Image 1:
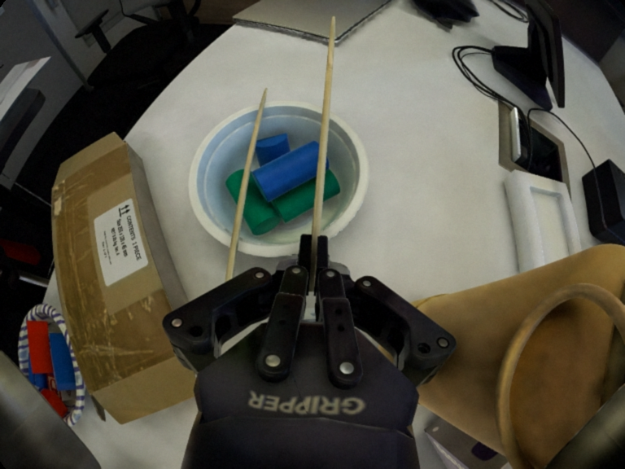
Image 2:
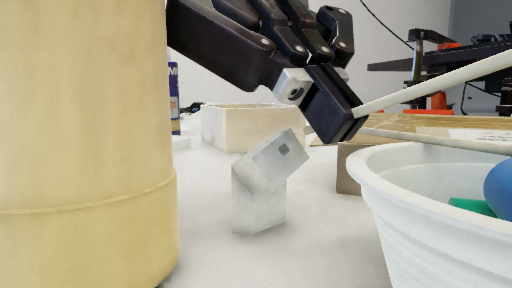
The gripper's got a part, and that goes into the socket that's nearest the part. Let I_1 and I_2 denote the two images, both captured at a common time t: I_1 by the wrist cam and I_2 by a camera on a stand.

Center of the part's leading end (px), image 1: [310, 291]
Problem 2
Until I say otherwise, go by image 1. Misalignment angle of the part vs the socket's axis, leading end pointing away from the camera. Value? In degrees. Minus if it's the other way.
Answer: -1
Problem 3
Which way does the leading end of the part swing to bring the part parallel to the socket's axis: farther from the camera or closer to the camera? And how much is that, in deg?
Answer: Farther, 1°
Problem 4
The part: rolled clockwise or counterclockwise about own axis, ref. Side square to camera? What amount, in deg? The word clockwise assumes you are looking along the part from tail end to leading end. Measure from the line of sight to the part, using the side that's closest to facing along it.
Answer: Unclear from this view: probably between 36° clockwise and 21° counterclockwise. A closer look or another angle would help.
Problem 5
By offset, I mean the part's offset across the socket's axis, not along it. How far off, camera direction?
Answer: 6.8 mm too close to the camera.
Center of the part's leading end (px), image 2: [306, 130]
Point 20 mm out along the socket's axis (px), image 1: [318, 286]
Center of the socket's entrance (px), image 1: [315, 314]
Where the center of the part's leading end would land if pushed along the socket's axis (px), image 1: [308, 317]
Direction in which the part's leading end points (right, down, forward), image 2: [-0.49, 0.19, 0.85]
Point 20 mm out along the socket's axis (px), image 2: [304, 142]
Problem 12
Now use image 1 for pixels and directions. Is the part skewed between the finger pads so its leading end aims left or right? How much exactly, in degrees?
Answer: 0°
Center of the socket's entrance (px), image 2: [283, 149]
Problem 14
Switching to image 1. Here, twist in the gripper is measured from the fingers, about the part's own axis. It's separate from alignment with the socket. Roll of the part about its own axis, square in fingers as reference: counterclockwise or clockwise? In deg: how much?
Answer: Hard to tell from this view: somewhere between 8° counterclockwise and 39° counterclockwise. I'd look again from closer, or from another side.
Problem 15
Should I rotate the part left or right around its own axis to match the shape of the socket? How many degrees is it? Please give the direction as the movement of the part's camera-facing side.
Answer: Hard to tell from this view: somewhere between 5° left and 26° right. A closer look or another angle would help.
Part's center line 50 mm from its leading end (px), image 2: [379, 104]
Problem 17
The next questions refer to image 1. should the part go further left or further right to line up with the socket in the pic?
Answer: further right
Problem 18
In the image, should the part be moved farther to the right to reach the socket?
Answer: Yes
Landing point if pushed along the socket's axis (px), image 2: [287, 137]
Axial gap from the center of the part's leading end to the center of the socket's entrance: 18.4 mm
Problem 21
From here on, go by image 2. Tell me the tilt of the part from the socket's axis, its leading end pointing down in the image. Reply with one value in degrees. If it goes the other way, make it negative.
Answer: -1
